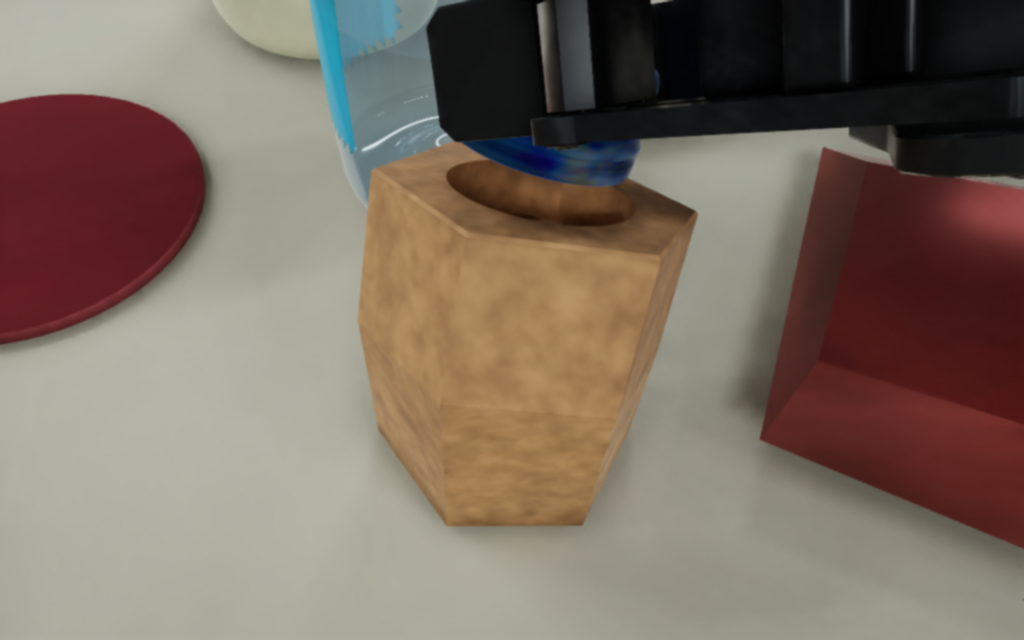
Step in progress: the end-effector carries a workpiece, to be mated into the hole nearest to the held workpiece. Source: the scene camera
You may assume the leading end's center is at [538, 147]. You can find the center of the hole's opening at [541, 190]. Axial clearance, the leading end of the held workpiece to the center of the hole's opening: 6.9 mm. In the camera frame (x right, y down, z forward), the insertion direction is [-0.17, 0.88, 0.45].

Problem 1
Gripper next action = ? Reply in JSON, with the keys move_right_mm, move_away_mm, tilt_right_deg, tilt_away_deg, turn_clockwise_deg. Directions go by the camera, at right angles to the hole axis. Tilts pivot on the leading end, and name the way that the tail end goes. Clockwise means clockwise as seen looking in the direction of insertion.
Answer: {"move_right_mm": 1.8, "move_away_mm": -0.5, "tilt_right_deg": -6, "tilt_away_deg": 2, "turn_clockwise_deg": 0}
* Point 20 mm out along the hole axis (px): [565, 69]
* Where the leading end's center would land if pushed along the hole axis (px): [531, 187]
